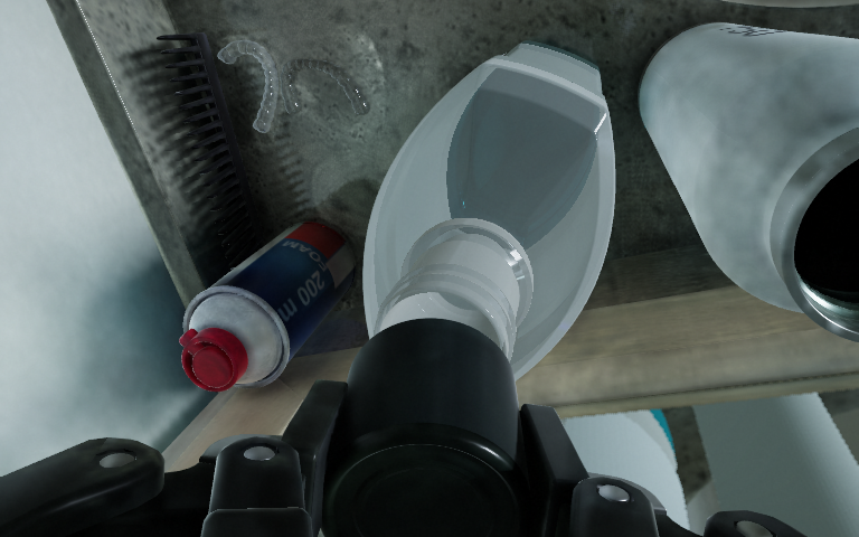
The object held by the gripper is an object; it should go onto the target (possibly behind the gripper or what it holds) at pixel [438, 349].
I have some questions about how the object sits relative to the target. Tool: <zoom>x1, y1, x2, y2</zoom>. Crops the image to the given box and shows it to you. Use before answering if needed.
<zoom>210, 117, 630, 537</zoom>
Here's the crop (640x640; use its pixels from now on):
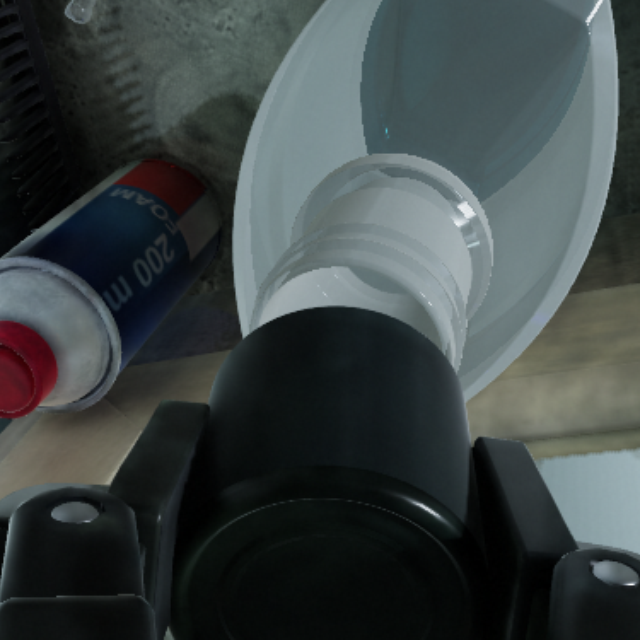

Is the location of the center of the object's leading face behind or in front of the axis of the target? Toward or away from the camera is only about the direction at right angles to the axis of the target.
Behind

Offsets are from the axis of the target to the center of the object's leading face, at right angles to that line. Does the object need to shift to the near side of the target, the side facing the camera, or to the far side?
near

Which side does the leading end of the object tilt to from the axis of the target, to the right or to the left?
Left

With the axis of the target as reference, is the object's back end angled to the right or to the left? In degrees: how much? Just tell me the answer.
10 degrees right
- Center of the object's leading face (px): [337, 415]
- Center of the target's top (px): [347, 354]
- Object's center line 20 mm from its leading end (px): [331, 498]
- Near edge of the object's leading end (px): [379, 309]
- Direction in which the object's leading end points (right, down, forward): [0.04, -0.41, 0.91]
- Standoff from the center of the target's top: 6.4 mm
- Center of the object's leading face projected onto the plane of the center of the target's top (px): [345, 394]
